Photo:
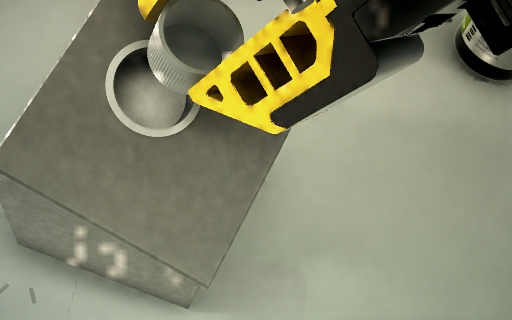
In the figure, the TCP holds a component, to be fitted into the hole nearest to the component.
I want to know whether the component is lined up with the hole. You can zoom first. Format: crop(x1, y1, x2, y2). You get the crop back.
crop(50, 0, 250, 200)
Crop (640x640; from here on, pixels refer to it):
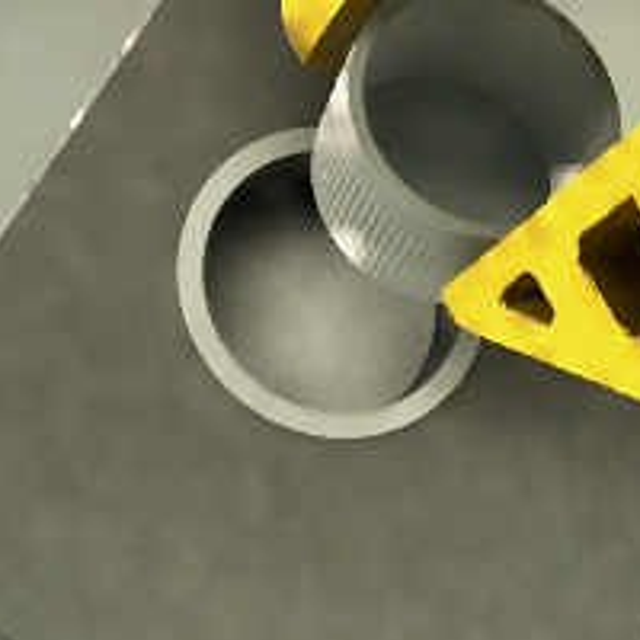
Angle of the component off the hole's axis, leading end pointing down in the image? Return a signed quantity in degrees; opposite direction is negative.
8
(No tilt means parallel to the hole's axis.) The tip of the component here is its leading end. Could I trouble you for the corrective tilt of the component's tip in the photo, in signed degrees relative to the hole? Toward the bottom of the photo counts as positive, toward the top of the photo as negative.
-8°
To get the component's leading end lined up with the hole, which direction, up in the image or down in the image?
Down
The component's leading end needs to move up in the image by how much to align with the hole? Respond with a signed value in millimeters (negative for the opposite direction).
-7.7
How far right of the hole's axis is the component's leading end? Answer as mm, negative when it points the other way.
6.9
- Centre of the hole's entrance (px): (337, 281)
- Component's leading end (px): (437, 186)
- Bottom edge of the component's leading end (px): (440, 308)
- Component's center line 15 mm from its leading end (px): (474, 126)
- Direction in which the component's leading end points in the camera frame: [-0.35, 0.24, 0.91]
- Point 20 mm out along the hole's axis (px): (388, 239)
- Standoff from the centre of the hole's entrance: 14.2 mm
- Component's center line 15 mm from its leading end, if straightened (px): (483, 147)
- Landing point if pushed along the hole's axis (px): (399, 219)
